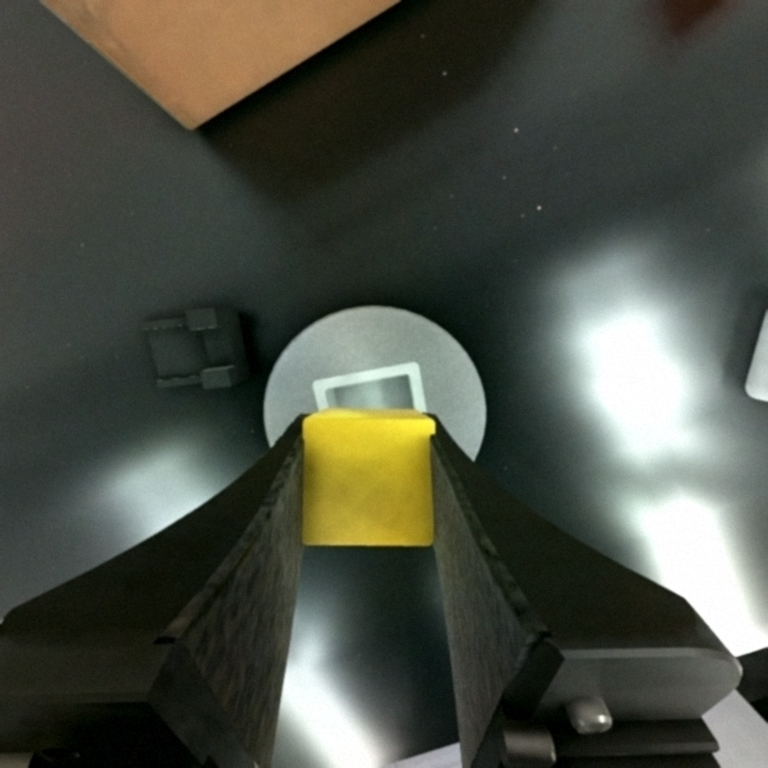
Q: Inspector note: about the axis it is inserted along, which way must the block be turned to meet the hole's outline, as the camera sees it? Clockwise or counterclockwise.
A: counterclockwise

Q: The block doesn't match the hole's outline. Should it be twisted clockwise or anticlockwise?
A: anticlockwise

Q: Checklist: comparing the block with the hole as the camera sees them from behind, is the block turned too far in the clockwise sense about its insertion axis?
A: Yes

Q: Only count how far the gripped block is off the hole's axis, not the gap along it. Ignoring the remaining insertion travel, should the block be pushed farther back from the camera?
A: No.

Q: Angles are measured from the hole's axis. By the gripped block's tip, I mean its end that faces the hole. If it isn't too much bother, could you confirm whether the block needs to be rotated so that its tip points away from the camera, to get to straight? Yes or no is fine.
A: No
